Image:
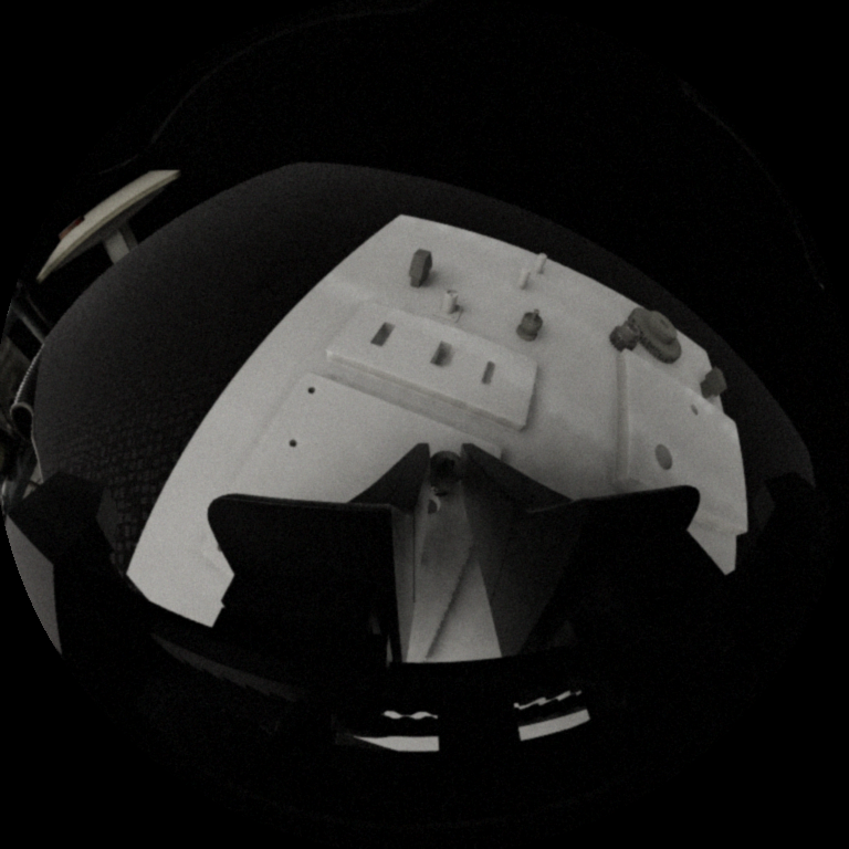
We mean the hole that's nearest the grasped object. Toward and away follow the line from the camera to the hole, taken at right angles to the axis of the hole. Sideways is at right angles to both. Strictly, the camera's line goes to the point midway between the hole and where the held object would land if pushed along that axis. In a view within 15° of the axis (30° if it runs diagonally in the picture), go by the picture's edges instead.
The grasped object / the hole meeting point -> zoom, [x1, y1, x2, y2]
[380, 440, 500, 560]
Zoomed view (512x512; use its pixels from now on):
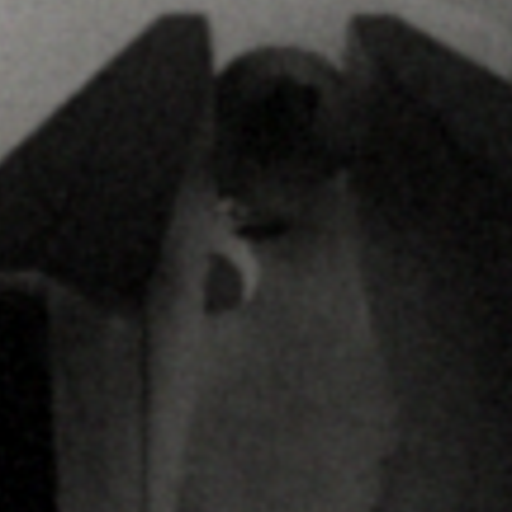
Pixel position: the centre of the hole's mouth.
[212, 272]
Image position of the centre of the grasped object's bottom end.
[255, 205]
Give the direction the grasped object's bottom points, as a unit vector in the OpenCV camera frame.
[-0.03, 0.46, 0.89]
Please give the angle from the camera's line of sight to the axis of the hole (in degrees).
14°
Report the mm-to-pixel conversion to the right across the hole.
9.9
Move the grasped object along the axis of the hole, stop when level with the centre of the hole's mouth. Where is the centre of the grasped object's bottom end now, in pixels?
[254, 207]
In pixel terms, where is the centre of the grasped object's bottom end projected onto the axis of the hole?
[213, 270]
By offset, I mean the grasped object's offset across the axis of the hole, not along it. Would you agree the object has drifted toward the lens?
No
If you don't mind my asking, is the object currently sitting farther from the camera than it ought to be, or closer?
farther
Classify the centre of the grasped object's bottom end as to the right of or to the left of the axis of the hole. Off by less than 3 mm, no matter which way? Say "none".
none
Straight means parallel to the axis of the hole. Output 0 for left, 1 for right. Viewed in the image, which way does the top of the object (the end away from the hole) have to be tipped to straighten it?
1
